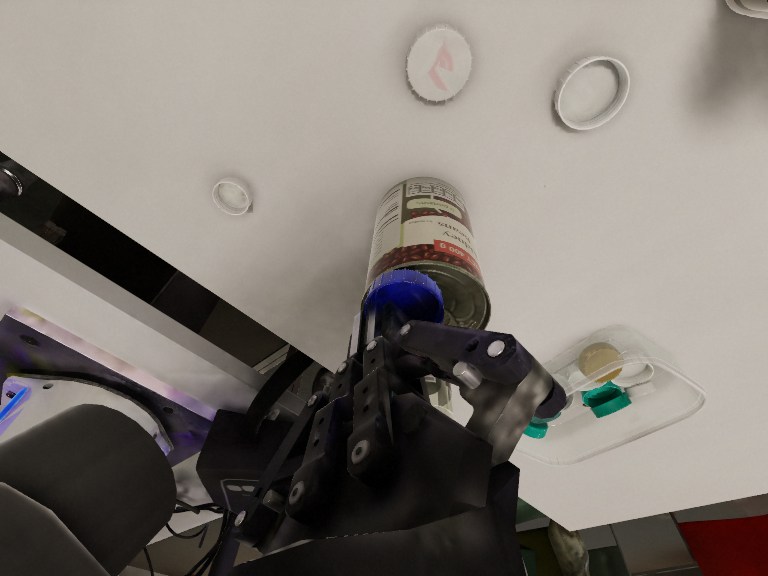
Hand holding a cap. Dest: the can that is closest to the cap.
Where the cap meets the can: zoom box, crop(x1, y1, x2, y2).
crop(280, 120, 560, 400)
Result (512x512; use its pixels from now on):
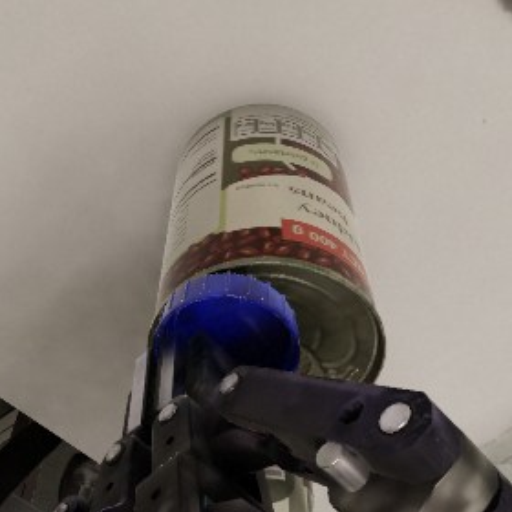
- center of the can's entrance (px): (264, 357)
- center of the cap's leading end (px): (228, 327)
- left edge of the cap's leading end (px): (160, 325)
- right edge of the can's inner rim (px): (382, 358)
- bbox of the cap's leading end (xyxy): [160, 271, 297, 377]
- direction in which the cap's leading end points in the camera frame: [0.10, -0.60, 0.79]
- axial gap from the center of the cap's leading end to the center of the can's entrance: 11 mm
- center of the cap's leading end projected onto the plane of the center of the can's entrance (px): (229, 302)
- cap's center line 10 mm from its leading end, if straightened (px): (227, 351)
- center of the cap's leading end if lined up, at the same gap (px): (265, 383)
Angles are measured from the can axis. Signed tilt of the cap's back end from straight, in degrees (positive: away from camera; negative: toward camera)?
-3°
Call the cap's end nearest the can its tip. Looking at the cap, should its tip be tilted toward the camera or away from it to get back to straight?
toward
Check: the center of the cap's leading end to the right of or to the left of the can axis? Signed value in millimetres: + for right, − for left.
-11
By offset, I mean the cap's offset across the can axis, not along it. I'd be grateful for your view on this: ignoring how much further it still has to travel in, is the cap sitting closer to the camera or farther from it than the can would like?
closer
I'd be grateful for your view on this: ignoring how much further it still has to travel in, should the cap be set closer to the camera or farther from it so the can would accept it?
farther
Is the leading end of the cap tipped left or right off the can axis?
right
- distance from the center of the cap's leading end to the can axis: 25 mm
